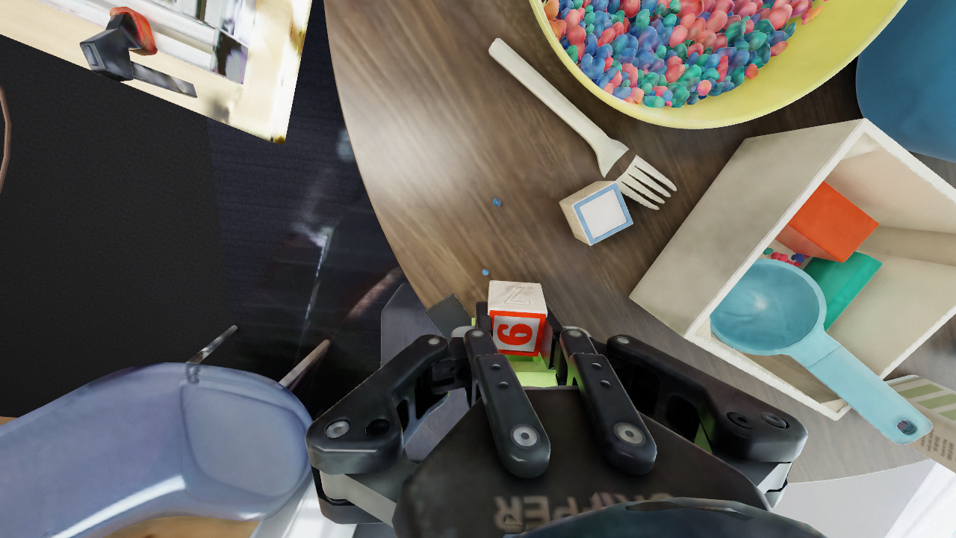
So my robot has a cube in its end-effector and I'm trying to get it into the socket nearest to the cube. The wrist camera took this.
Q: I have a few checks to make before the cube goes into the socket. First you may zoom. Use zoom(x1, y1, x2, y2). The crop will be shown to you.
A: zoom(430, 260, 560, 390)
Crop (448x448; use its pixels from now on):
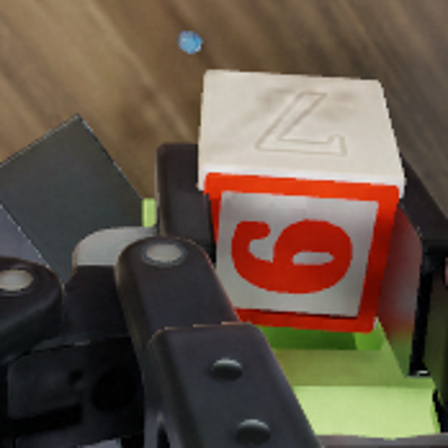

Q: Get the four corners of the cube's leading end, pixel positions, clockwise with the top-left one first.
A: (193,207), (356,219), (377,339), (187,325)

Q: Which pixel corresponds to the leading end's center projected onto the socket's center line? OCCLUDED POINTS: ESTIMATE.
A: (278,270)

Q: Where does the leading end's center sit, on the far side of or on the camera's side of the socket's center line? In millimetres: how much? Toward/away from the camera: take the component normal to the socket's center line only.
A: far side, 1 mm

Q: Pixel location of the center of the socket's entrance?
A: (277,280)

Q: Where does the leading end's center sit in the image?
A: (278,268)

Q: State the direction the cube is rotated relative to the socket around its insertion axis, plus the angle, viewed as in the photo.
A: clockwise, 4°

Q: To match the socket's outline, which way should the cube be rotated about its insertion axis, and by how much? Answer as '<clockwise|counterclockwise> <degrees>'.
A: counterclockwise 4

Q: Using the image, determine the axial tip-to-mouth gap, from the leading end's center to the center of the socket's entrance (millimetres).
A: 2 mm

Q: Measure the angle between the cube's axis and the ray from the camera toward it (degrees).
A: 49°

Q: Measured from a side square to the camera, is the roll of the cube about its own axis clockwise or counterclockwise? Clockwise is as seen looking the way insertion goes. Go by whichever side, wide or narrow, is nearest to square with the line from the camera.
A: counterclockwise

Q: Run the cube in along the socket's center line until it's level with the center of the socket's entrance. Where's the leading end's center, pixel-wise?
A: (277,278)

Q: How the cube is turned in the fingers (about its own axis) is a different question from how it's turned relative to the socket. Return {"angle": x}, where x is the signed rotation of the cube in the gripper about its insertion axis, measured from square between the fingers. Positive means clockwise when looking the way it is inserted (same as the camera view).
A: {"angle": 6}

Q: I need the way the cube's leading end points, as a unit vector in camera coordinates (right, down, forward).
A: [-0.04, 0.89, 0.46]
